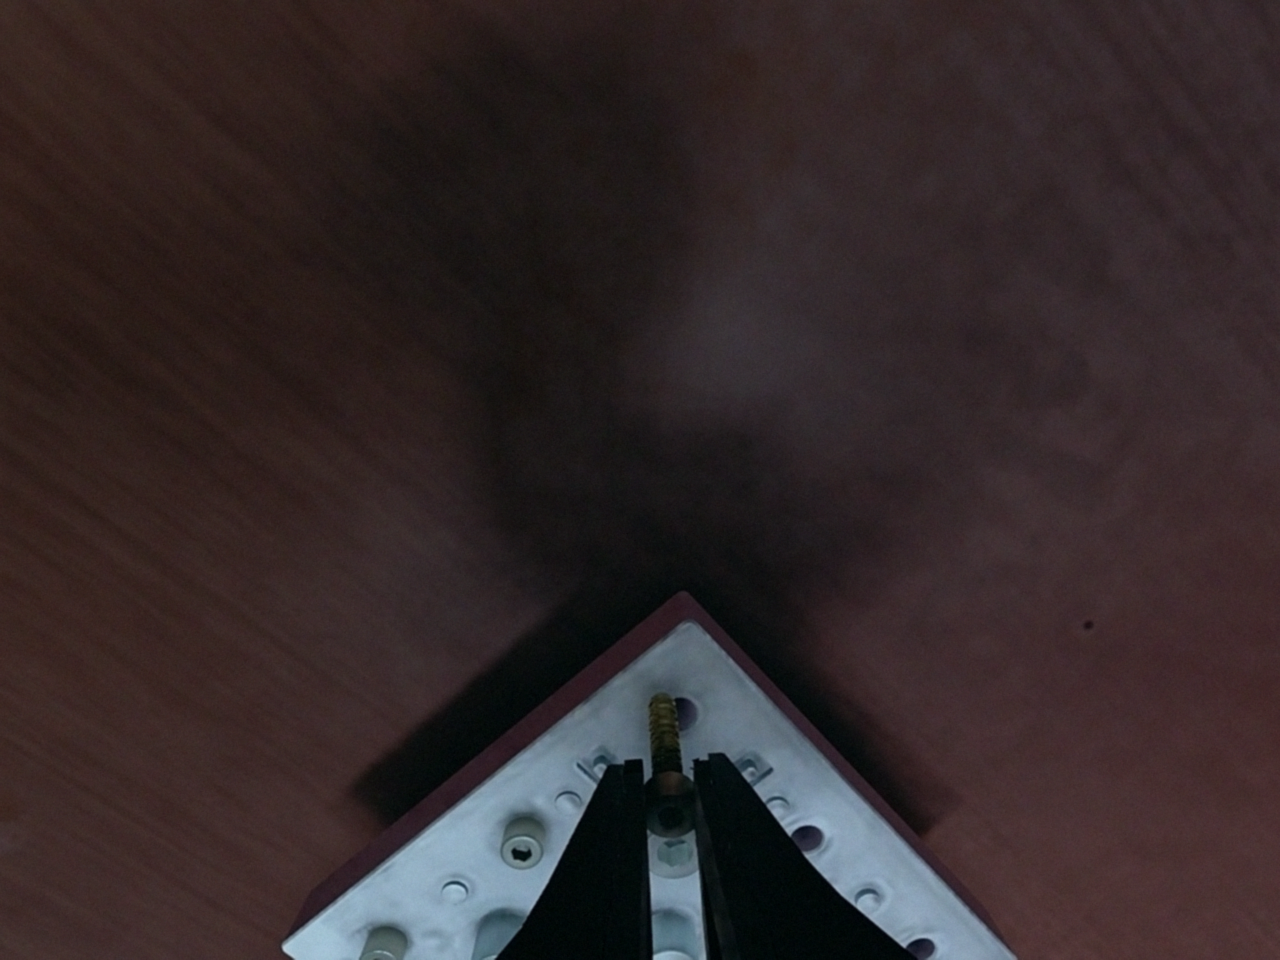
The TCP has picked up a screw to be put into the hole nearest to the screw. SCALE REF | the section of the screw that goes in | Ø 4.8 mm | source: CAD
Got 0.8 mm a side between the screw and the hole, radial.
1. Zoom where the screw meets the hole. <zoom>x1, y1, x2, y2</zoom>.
<zoom>520, 590, 790, 860</zoom>
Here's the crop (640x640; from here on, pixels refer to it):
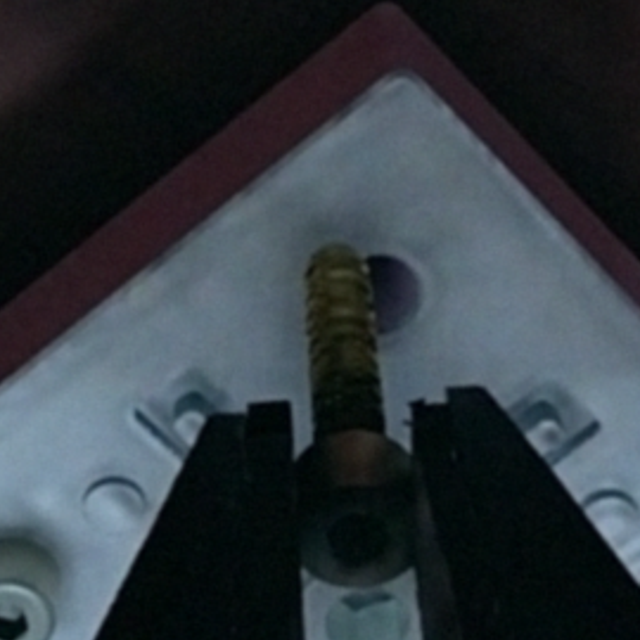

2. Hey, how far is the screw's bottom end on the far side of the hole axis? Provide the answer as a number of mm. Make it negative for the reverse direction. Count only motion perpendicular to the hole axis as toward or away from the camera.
-4.8

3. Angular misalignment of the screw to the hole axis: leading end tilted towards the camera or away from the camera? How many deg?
towards, 4°

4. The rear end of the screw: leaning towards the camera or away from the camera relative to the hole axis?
away

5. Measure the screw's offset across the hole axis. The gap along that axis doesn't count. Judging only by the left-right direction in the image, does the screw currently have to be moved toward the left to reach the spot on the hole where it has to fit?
No

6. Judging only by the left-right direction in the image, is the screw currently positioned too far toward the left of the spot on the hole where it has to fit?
Yes
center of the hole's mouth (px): (377, 294)
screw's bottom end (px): (334, 261)
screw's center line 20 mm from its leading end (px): (352, 476)
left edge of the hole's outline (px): (335, 300)
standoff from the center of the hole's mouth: 1.9 mm
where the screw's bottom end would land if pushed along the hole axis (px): (332, 246)
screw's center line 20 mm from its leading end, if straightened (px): (356, 458)
